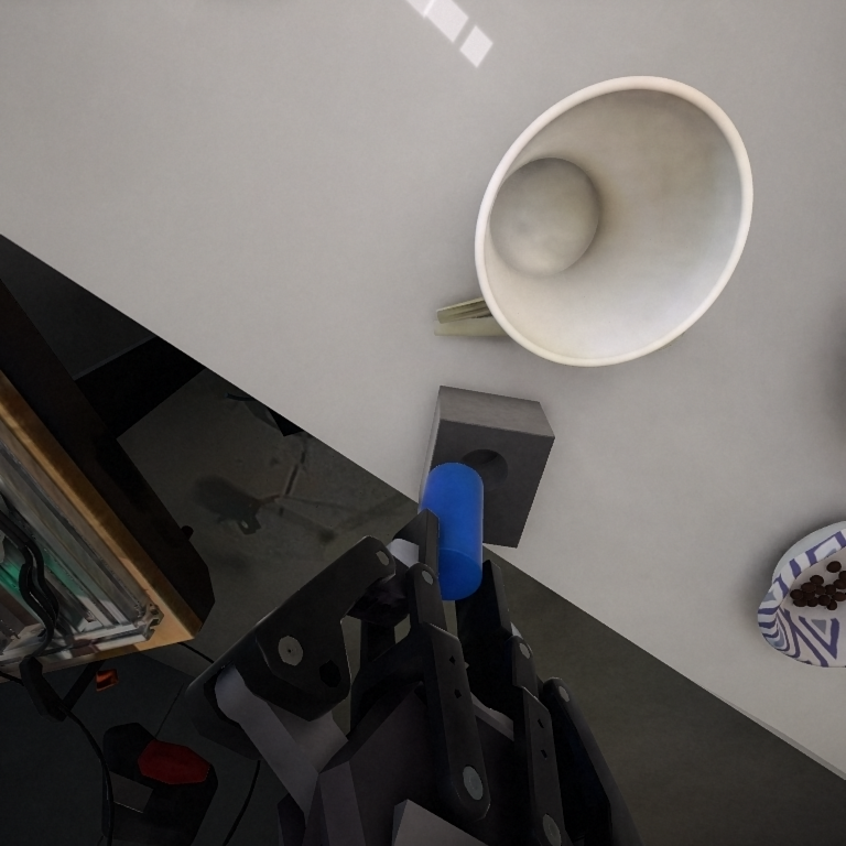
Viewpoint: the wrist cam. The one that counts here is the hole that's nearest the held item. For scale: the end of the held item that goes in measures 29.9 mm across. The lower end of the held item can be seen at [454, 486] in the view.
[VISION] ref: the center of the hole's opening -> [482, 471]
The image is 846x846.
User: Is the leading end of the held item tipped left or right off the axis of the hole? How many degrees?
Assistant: 5° right

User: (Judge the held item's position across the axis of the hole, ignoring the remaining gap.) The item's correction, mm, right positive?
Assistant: 16.2 mm

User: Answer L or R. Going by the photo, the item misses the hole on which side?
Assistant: L

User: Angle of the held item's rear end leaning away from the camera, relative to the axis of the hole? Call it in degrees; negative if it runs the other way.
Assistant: 1

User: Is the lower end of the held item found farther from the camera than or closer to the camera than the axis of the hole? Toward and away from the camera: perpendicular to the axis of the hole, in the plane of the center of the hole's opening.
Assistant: Closer

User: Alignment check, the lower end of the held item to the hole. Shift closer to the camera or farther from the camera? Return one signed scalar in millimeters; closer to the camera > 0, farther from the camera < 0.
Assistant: -15.5

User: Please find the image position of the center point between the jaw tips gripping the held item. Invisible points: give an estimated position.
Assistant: [446, 550]

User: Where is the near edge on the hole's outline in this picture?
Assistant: [480, 449]

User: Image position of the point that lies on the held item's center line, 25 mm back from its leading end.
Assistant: [450, 518]

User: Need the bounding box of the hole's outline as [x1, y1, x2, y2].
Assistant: [456, 449, 508, 492]

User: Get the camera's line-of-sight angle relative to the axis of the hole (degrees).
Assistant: 34

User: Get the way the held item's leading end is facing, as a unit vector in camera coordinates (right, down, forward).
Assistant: [0.12, -0.49, 0.87]

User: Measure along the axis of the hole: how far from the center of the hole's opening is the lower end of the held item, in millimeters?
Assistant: 34.8 mm

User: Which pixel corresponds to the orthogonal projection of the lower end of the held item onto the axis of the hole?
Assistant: [487, 507]

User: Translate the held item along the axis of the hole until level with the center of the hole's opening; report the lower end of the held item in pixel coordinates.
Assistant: [452, 451]
